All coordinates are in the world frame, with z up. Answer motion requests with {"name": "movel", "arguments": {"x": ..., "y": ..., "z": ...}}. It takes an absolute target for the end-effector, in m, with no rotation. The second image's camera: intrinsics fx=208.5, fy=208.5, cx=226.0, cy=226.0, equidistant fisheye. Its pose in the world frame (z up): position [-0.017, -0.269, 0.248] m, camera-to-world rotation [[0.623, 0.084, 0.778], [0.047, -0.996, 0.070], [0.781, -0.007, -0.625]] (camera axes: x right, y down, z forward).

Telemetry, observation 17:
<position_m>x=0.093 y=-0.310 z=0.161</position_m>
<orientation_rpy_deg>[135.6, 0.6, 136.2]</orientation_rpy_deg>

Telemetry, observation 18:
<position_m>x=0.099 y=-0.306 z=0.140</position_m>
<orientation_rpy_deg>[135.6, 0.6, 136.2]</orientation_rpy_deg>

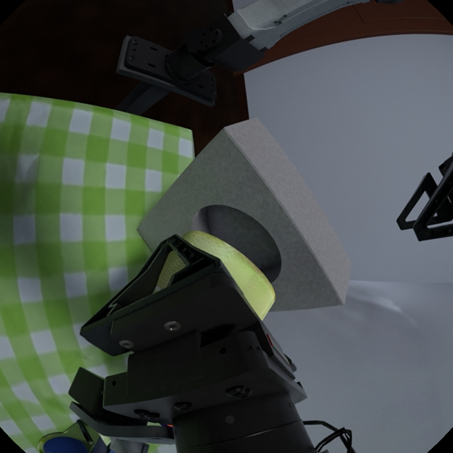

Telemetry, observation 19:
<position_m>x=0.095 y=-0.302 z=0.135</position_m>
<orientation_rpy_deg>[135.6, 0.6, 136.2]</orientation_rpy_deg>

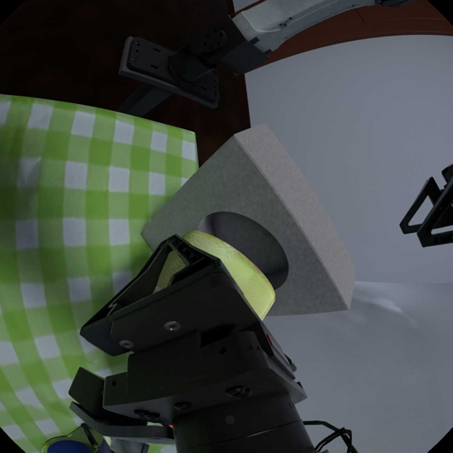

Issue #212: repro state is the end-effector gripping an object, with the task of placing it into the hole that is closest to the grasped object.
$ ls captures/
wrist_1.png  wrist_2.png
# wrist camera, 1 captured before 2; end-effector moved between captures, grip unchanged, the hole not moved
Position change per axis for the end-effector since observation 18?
x=-0.004 y=0.004 z=-0.005
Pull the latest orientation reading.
[135.6, 0.6, 136.2]
